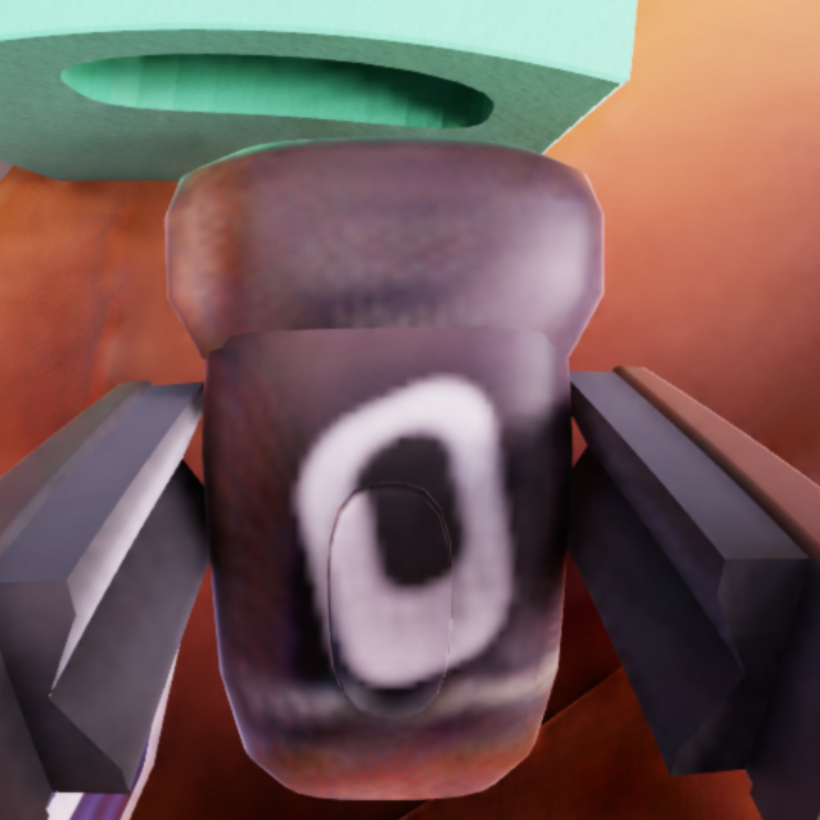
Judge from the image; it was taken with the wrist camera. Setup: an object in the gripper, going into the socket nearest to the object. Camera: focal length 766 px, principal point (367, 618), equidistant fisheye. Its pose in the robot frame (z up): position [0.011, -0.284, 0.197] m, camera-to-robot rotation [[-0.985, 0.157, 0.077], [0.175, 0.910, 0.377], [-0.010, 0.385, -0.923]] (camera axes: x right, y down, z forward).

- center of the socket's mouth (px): (275, 89)
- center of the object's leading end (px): (383, 153)
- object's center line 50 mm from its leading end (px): (388, 528)
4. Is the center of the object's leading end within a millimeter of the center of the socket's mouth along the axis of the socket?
no
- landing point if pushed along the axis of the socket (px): (392, 89)
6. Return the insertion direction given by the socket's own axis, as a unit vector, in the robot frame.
[-0.29, -0.96, 0.00]
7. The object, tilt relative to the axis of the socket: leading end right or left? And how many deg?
left, 7.8 deg
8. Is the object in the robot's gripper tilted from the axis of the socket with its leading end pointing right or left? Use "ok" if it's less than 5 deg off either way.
left
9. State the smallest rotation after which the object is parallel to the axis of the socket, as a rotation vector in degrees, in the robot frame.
[-1, 0, -8]
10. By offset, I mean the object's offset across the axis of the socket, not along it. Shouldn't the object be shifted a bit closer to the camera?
No
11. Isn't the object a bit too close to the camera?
Yes
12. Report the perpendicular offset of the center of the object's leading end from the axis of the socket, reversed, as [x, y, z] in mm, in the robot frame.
[15.0, -4.6, -5.3]
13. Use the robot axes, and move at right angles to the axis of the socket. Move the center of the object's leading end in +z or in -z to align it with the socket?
-z
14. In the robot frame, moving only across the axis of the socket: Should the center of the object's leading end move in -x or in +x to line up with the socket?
+x
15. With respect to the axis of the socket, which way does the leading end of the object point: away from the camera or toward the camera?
away
